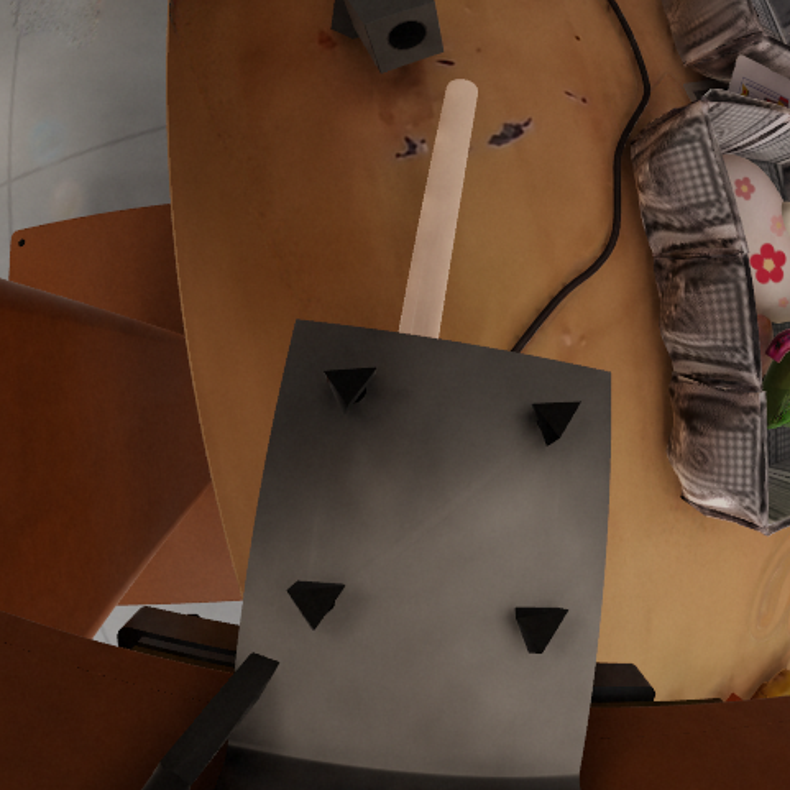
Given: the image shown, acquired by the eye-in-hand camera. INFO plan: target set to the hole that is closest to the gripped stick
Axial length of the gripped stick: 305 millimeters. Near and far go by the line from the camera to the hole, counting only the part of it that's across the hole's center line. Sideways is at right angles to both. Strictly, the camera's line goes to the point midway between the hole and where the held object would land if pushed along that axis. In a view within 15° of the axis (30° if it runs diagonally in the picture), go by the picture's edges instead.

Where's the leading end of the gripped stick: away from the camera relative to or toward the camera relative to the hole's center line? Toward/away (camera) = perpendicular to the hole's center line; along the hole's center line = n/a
Away
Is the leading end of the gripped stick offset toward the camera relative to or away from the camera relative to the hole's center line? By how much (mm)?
Away, 7 mm
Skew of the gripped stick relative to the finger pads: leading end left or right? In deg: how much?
0°
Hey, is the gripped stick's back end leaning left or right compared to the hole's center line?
Left
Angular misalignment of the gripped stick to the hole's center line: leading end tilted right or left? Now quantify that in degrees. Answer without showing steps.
Right, 25°
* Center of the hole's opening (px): (407,35)
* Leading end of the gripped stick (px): (462,89)
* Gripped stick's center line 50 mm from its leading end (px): (446,198)
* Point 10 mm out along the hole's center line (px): (416,49)
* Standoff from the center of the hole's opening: 34 mm
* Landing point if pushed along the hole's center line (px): (427,38)
